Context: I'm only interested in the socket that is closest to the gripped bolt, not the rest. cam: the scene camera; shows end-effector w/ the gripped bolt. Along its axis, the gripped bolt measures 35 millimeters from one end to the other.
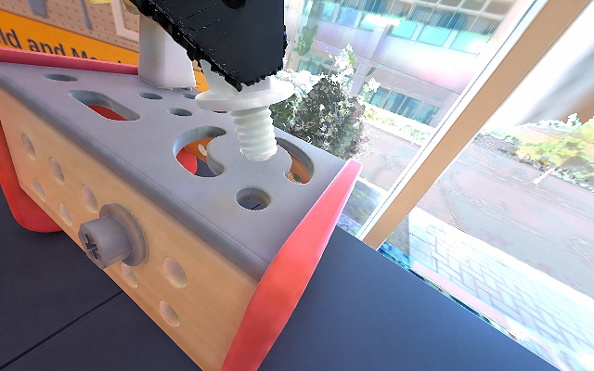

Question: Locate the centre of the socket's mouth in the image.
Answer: (253, 197)

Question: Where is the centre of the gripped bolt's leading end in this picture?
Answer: (261, 154)

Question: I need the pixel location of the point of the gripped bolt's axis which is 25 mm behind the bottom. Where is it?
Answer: (247, 91)

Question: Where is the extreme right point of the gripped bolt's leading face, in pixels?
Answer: (277, 153)

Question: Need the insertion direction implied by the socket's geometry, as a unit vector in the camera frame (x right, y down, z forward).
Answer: [-0.29, 0.80, 0.53]

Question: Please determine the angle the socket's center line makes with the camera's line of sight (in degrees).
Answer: 50°

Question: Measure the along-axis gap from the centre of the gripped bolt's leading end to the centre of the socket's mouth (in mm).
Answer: 18 mm

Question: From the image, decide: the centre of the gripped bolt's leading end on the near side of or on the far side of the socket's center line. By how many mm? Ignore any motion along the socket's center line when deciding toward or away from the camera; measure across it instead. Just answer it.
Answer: Far side, 8 mm

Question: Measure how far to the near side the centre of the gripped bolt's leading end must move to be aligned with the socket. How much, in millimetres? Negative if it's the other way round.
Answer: 8

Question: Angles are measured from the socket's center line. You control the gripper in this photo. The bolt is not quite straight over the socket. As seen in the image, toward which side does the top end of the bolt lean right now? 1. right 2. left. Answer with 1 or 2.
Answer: 2

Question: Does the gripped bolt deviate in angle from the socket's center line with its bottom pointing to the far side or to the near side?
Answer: Far side

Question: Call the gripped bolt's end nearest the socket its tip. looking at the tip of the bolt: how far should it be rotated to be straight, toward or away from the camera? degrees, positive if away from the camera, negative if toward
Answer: -3°
